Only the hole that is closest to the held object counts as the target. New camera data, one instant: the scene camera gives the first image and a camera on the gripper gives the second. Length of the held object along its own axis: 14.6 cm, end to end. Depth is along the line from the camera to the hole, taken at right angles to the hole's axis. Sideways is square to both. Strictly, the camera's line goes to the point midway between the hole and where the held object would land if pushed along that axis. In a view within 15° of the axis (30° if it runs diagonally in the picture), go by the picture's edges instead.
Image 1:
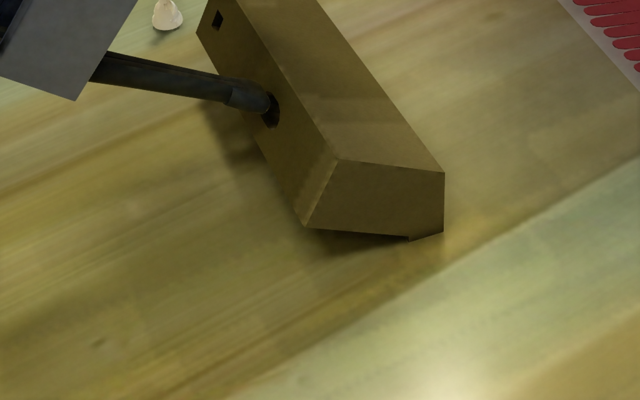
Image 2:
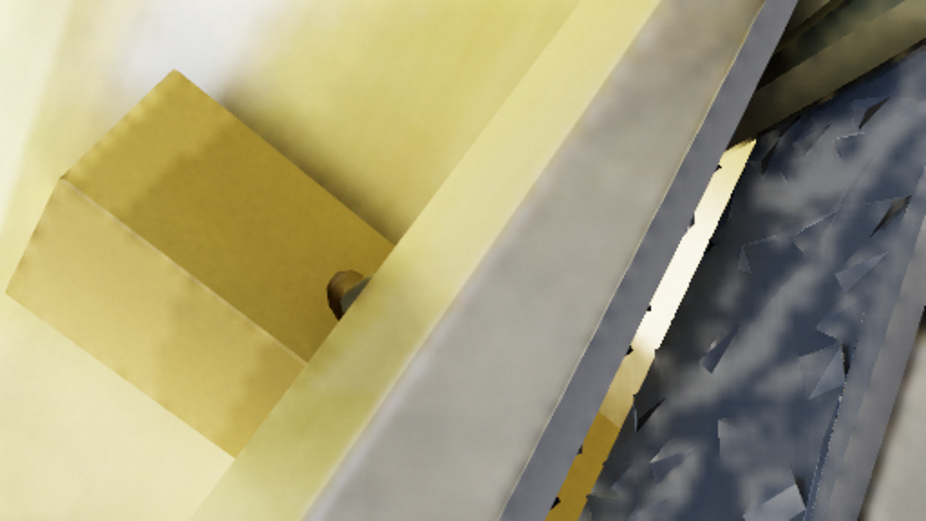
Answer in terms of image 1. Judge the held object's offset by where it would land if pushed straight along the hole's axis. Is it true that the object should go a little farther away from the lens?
Yes

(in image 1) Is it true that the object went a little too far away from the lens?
No

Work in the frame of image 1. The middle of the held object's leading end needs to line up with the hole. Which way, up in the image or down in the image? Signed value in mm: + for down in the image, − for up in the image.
3
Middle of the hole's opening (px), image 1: (269, 110)
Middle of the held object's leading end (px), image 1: (263, 98)
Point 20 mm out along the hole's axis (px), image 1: (210, 100)
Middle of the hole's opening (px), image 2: (372, 313)
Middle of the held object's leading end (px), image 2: (378, 327)
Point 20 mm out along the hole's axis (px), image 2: (449, 254)
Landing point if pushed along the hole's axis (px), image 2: (368, 335)
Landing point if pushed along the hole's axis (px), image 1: (272, 99)
